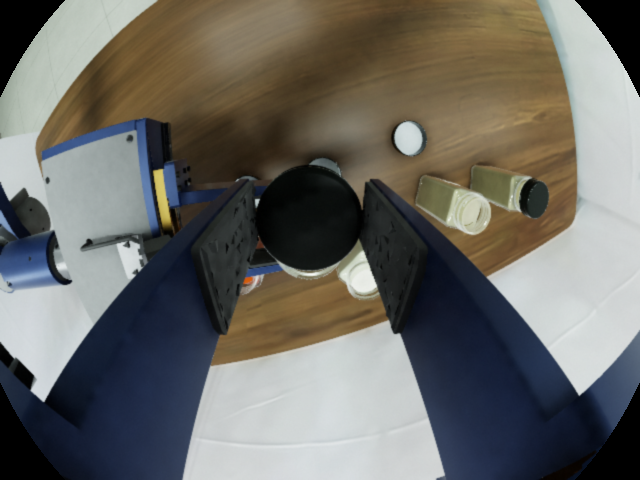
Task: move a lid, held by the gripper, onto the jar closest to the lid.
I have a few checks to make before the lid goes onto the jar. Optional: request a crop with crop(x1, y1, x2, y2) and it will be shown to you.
crop(160, 30, 410, 280)
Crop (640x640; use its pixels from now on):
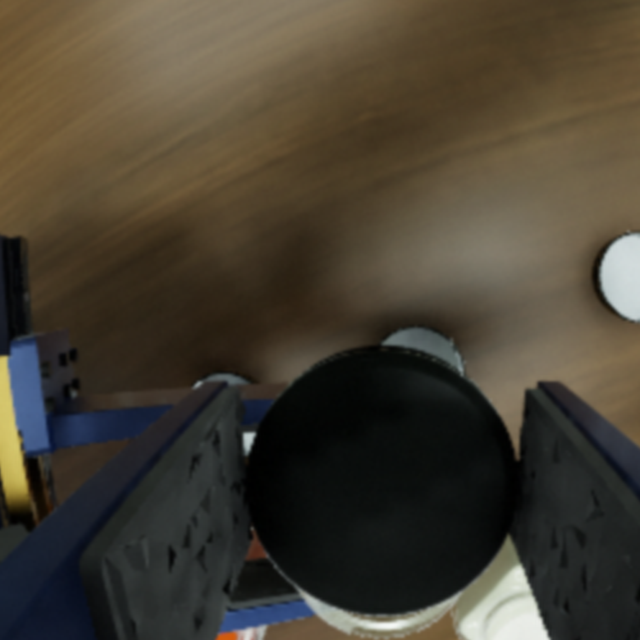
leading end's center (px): (382, 473)
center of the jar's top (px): (380, 564)
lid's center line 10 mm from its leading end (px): (381, 487)
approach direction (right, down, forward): [-0.02, -0.38, 0.92]
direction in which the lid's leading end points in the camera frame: [-0.03, -0.30, 0.95]
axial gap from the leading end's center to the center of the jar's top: 16.0 mm
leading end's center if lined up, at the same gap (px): (378, 603)
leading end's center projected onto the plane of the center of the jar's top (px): (384, 449)
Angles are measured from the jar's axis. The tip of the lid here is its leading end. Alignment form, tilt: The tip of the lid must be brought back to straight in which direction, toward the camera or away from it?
The tip must be brought back 5° toward the camera.
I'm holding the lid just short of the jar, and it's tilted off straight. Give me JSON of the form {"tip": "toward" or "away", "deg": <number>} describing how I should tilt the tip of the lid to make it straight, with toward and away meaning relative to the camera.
{"tip": "toward", "deg": 5}
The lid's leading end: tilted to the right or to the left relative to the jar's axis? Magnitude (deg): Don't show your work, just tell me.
0 degrees
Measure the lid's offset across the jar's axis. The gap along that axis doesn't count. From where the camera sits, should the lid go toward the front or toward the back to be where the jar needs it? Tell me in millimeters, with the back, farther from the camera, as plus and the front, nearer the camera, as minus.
+23.7 mm
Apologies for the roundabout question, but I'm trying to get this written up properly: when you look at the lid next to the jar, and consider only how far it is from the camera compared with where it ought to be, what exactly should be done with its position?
Move it farther from the camera
